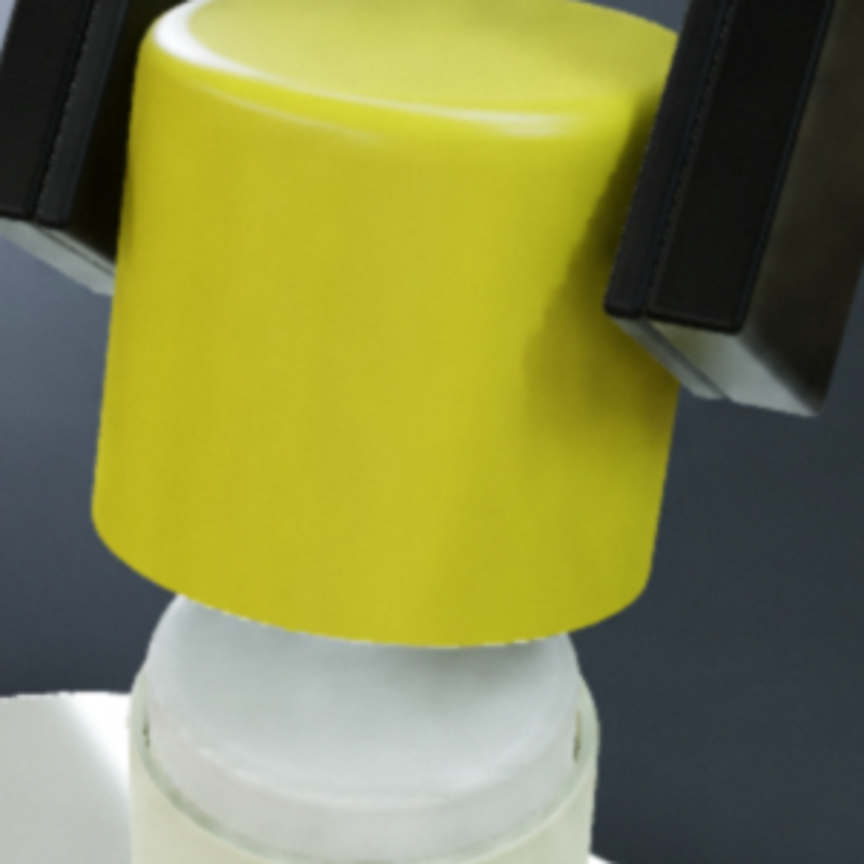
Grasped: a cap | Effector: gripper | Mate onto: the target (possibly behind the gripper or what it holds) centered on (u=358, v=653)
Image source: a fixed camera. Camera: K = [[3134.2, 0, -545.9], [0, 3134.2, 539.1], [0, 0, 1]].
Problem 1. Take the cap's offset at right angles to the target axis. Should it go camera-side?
Yes.
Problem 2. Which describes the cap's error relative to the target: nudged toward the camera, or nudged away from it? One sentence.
It's nudged away from the camera.
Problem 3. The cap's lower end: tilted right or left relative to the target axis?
left
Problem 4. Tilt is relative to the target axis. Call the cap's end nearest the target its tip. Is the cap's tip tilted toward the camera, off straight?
Yes.
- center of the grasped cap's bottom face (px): (364, 535)
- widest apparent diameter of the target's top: 434 px
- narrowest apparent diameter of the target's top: 274 px
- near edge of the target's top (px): (355, 799)
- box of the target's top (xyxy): [146, 522, 579, 798]
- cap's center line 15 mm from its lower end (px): (396, 290)
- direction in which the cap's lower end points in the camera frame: [0.00, 0.92, 0.40]
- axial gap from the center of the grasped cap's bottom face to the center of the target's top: 7.1 mm
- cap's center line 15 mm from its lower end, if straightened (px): (368, 324)
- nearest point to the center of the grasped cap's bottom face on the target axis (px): (360, 561)
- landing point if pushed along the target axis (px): (362, 626)
